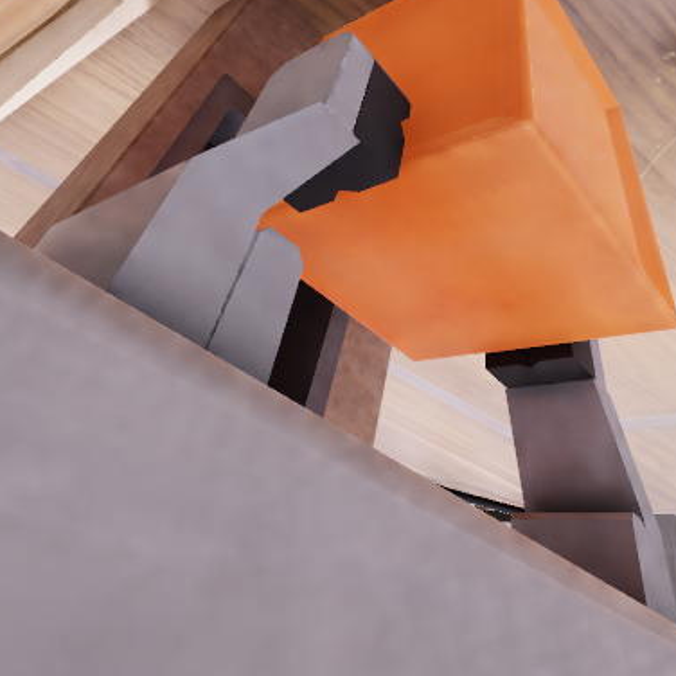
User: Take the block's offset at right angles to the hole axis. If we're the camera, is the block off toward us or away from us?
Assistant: away from us
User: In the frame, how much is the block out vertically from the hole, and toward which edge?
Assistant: 8.3 mm, toward the top edge
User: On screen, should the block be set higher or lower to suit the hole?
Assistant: lower
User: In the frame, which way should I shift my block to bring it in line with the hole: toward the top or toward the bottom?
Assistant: bottom
